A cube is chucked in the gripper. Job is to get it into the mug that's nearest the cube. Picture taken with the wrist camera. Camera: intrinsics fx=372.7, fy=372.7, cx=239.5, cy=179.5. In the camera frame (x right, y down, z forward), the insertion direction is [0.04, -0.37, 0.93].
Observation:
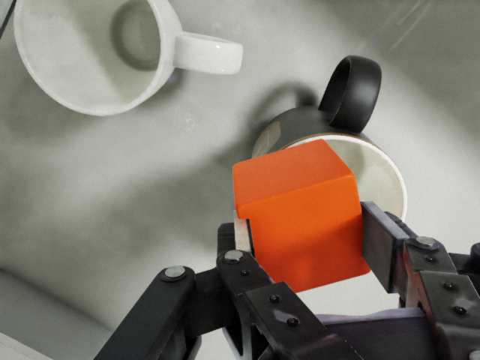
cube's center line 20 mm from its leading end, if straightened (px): (291, 209)

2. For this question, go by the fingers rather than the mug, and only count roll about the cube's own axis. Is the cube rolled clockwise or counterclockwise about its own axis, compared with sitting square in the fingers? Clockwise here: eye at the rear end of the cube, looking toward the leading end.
counterclockwise
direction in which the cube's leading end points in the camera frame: [-0.05, -0.38, 0.92]

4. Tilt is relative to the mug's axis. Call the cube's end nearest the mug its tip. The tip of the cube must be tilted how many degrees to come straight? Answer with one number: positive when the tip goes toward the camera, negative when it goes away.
-2°

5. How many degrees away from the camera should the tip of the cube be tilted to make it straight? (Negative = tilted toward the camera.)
2°

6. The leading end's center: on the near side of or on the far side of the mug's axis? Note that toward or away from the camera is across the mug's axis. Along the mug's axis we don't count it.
near side
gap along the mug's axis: 8.6 mm
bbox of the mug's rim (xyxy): [251, 139, 402, 273]
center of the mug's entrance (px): (326, 211)
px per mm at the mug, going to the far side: 1.6
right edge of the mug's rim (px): (401, 190)
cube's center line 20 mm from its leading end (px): (295, 209)

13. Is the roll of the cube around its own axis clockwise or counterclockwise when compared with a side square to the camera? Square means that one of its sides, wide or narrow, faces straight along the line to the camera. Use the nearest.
clockwise
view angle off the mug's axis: 29°
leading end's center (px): (288, 192)
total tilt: 5°
